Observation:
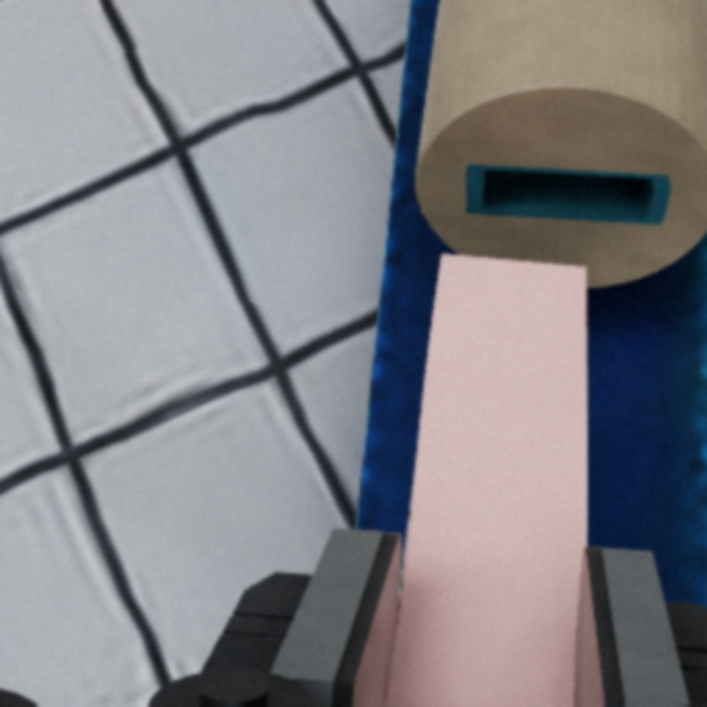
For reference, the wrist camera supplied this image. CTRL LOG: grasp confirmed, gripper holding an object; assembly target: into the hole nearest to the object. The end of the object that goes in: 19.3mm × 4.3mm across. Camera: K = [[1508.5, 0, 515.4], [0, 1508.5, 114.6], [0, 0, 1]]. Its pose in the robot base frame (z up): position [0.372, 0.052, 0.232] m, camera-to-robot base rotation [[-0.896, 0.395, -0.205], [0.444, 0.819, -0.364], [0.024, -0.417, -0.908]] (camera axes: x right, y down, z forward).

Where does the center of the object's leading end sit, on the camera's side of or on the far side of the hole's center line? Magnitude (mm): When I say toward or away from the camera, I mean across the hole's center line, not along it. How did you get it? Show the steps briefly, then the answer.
Leading end at (513, 268), hole at (567, 195)
Gap along the axis ≈ 18.1 mm
Pushed straight in, it lands at (521, 165)
Its miss has a component of 26.9 px towards the camera
Scale that way ≈ 4.81 px/mm
Offset = 26.9 / 4.81 = 5.6 mm
Answer: 5.6 mm to the camera's side
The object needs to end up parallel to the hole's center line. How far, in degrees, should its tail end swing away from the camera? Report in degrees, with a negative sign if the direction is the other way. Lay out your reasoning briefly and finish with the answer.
If it were straight, the object would be seen about 51° from end-on
It's seen about 48° from end-on
Its tail end leans 51 - 48 = 3° towards the camera, so its leading end points away from the camera
Answer: 3
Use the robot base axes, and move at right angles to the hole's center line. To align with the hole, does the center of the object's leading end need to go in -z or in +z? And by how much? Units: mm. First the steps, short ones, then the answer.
Move right ≈ 6.6 mm, along [-0.87, 0.50, 0.02]
Move away from the camera ≈ 5.6 mm, along [0.15, 0.30, -0.94]
z: 6.6 × 0.02 + 5.6 × -0.94 = -5.1 mm
Answer: 5.1 mm -z
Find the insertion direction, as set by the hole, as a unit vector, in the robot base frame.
[-0.47, -0.81, -0.34]
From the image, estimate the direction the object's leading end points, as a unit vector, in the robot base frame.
[-0.46, -0.79, -0.40]
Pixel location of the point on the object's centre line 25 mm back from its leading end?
(502, 426)
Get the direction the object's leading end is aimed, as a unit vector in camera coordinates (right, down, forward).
[0.05, -0.66, 0.75]
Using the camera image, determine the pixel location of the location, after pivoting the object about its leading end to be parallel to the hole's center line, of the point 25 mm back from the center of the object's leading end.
(501, 434)
